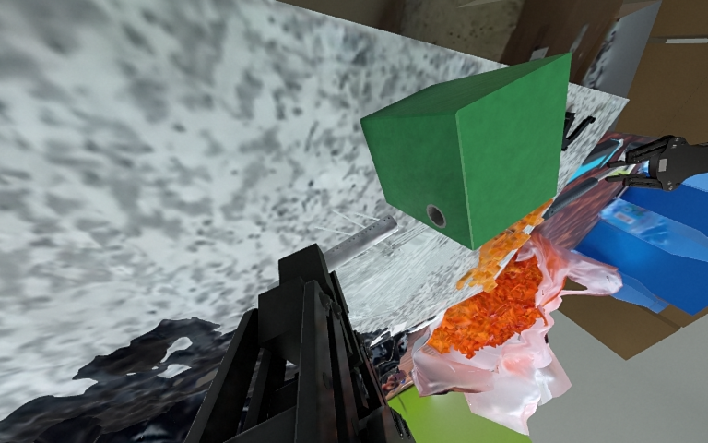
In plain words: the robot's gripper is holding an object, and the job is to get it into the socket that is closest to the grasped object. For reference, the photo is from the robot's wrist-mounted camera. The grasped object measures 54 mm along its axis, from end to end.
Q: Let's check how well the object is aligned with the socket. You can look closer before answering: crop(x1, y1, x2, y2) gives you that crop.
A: crop(300, 130, 480, 310)
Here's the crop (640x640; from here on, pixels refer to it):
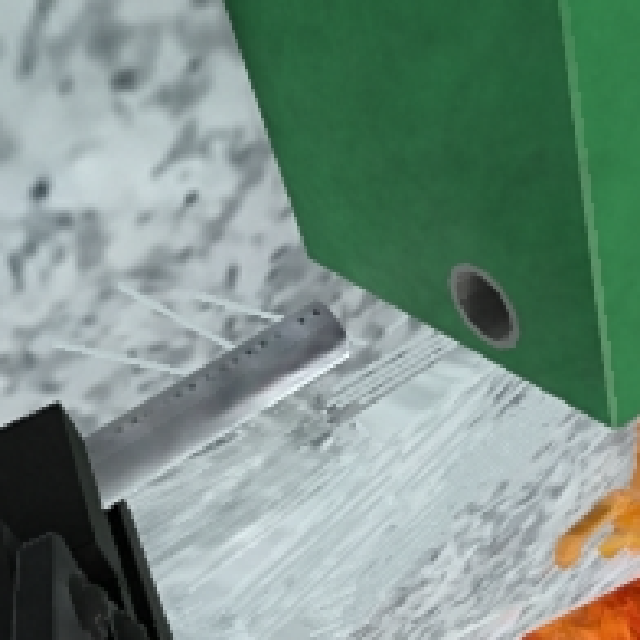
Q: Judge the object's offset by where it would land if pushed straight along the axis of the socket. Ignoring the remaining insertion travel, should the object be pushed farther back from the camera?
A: No.
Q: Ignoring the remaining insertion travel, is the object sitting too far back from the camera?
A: Yes.
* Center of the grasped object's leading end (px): (329, 328)
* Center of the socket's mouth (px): (482, 306)
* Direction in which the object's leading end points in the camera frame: [0.85, -0.49, 0.19]
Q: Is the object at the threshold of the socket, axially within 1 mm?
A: No
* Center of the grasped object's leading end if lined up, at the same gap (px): (376, 371)
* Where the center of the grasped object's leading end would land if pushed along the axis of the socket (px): (430, 268)
